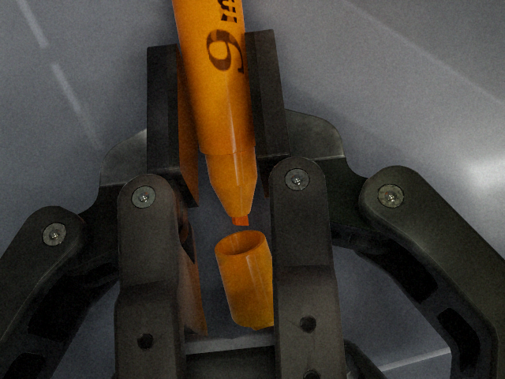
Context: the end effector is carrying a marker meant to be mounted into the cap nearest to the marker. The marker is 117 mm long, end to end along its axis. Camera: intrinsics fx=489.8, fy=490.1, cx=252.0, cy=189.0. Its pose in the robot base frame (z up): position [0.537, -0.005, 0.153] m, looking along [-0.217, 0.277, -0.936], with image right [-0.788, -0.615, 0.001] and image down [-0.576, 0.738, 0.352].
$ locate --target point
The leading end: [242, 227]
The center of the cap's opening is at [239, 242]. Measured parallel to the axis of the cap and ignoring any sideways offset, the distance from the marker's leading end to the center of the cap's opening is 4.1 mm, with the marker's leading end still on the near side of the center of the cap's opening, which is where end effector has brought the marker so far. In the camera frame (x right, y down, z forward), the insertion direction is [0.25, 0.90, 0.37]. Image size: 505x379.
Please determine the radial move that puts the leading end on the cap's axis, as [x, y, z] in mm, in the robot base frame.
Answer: [1.2, 1.6, 1.8]
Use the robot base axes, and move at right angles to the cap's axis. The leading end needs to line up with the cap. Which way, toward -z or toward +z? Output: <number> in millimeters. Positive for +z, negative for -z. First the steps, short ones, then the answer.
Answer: Move to the right ≈ -2.3 mm, along [-0.60, -0.78, -0.14]
Move away from the viewer ≈ -1.5 mm, along [0.11, 0.10, -0.99]
z: -2.3 × -0.14 + -1.5 × -0.99 = 1.8 mm
Answer: 1.8
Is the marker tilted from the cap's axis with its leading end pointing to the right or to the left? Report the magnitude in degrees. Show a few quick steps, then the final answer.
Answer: Leading end at [242, 227]
50 mm back along its center line: [217, 59]
If it were straight, that would be at [195, 63]
The difference has a component of 22.8 px to the right
At about 3.76 px/mm, that's 22.8 / 3.76 = 6.1 mm
Its rear end leans asin(6.1 / 50) = 7° that way, so its leading end points to the left
Answer: 7° left
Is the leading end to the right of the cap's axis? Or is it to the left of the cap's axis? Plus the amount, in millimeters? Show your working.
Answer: Leading end at [242, 227], cap at [239, 242]
Gap along the axis ≈ 4.1 mm
Pushed straight in, it lands at [246, 238]
Its miss has a component of 7.5 px to the right
Scale that way ≈ 3.28 px/mm
Offset = 7.5 / 3.28 = 2.3 mm
Answer: 2.3 mm right
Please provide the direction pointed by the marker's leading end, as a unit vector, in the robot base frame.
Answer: [-0.71, 0.70, -0.02]
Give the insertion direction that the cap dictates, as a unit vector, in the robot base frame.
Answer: [-0.79, 0.61, -0.03]
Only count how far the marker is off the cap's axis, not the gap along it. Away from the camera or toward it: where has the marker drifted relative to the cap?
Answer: Away from it
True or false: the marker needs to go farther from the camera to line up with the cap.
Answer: False
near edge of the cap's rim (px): [242, 253]
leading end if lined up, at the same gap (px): [236, 231]
